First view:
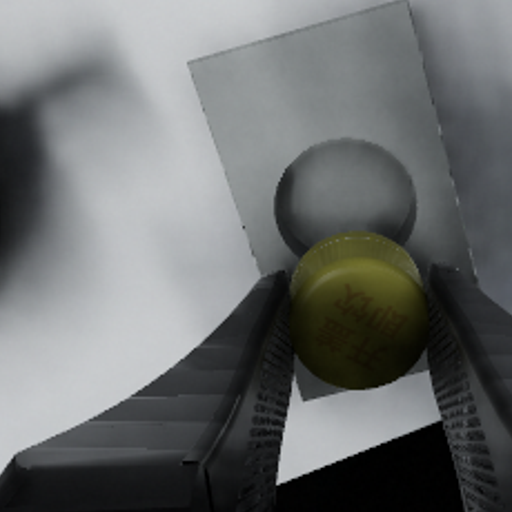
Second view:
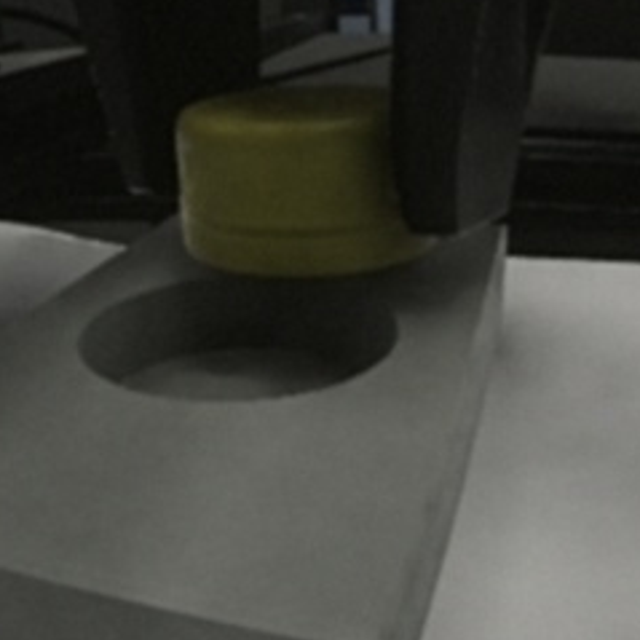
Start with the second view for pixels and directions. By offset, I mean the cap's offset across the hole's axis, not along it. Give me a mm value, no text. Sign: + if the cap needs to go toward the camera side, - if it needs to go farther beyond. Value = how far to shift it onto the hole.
17.3

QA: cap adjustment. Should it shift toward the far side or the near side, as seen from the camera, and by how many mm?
Near side, 17.3 mm

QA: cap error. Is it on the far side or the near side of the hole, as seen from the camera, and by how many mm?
Far side, 17.3 mm

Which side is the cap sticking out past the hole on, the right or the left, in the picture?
right

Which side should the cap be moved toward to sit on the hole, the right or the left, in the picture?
left

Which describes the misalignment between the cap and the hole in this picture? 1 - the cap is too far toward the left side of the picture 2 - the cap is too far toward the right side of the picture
2
